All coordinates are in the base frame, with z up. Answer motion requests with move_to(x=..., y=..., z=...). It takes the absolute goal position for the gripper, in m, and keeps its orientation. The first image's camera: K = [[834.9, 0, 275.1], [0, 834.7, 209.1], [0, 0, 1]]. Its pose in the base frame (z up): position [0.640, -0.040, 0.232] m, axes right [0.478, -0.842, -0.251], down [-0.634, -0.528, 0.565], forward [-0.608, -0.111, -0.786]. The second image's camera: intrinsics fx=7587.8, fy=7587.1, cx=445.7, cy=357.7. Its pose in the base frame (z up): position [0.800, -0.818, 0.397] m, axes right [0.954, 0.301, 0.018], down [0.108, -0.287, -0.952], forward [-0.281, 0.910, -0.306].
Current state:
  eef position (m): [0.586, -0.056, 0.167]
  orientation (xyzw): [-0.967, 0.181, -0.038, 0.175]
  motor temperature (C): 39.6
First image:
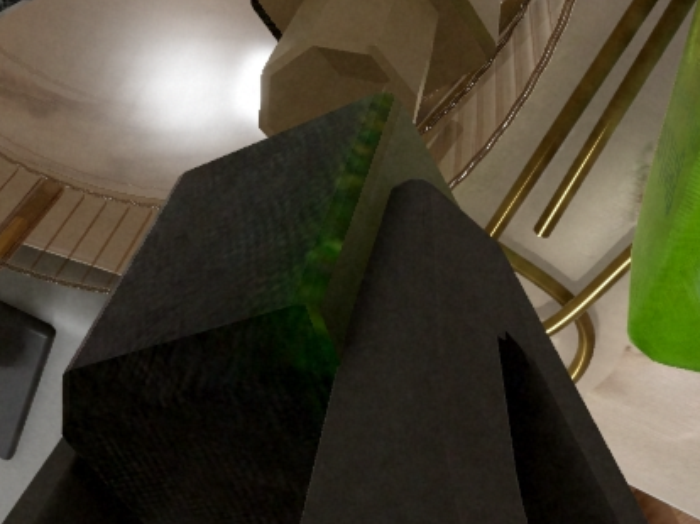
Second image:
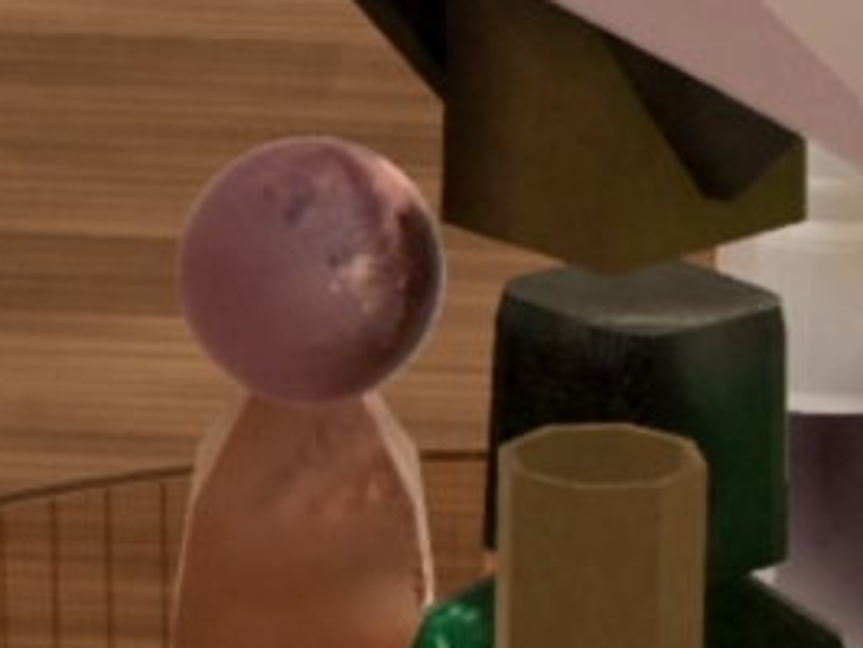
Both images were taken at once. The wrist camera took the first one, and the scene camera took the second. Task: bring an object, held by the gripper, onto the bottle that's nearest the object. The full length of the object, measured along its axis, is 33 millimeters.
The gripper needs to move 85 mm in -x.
move_to(x=0.501, y=-0.056, z=0.167)
